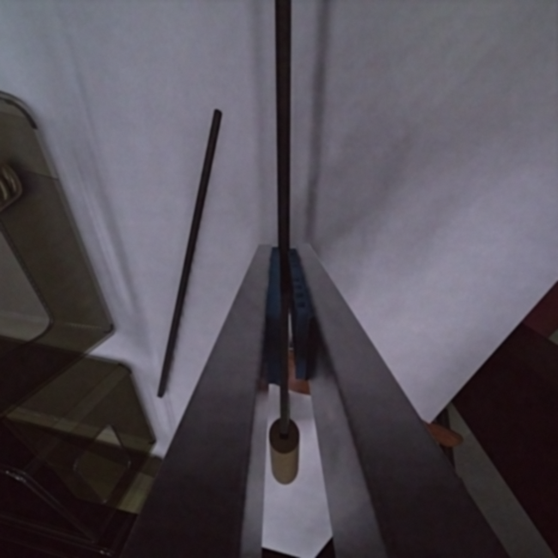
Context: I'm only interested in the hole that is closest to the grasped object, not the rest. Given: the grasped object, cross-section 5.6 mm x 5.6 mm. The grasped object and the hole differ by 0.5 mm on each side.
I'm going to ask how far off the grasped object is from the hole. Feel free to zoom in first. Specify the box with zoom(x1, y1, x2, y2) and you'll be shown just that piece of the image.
zoom(250, 370, 350, 470)
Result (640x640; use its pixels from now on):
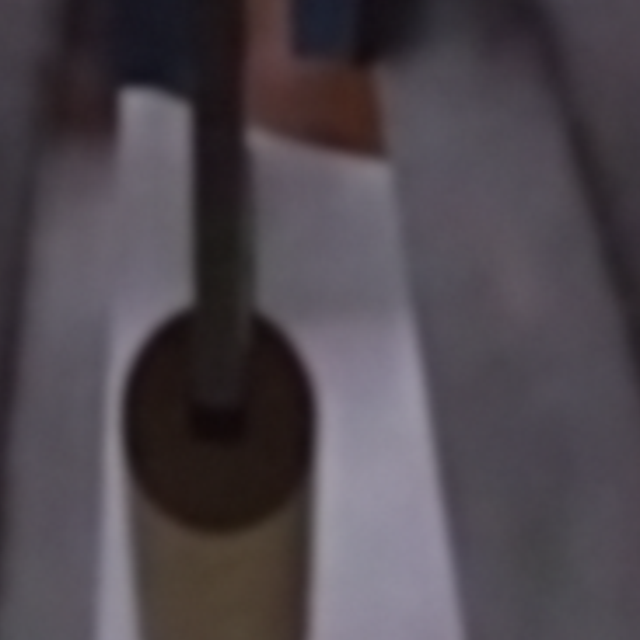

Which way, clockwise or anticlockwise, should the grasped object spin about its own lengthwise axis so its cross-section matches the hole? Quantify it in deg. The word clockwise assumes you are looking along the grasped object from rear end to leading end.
Anticlockwise, 2 degrees

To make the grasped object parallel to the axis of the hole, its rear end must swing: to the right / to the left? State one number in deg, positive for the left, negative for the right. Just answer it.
1

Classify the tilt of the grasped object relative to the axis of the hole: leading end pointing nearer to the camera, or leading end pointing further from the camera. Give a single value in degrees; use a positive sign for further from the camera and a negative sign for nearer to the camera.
1

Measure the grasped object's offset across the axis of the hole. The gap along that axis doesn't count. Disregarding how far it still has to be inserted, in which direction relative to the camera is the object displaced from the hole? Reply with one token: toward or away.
away

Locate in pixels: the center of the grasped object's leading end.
(220, 379)

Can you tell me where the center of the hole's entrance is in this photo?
(218, 408)

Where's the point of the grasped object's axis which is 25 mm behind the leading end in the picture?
(220, 250)

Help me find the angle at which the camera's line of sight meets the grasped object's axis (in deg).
25 degrees

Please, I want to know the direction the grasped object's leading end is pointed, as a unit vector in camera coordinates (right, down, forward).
[0.01, 0.90, 0.44]

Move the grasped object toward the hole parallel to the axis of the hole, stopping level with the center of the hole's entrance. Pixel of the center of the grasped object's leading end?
(220, 387)
